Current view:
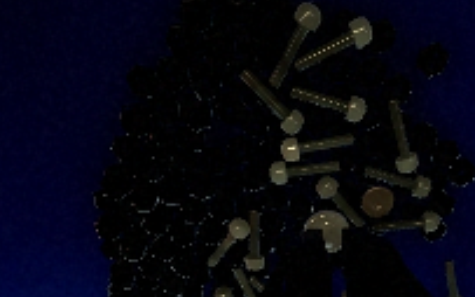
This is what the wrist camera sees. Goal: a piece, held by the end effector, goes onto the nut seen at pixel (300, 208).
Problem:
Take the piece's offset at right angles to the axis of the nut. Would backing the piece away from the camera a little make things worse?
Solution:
No
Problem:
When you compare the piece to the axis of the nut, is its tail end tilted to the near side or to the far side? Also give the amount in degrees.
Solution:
Hard to tell from this view: somewhere between 20 degrees to the near side and 12 degrees to the far side. I'd look again from closer, or from another side.
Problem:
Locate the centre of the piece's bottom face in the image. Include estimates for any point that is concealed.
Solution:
[325, 230]
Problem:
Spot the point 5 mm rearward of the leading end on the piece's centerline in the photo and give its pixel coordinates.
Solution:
[327, 240]
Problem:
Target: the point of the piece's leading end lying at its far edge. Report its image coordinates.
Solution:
[328, 249]
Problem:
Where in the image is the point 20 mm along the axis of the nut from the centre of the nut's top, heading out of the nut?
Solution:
[302, 238]
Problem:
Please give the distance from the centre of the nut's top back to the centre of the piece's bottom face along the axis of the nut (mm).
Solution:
25.7
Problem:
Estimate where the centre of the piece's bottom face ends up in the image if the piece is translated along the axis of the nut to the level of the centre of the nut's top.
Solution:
[319, 192]
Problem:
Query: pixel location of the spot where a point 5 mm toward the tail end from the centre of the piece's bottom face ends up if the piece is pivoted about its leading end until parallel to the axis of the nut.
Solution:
[327, 239]
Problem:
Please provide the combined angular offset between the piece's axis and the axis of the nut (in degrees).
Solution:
2
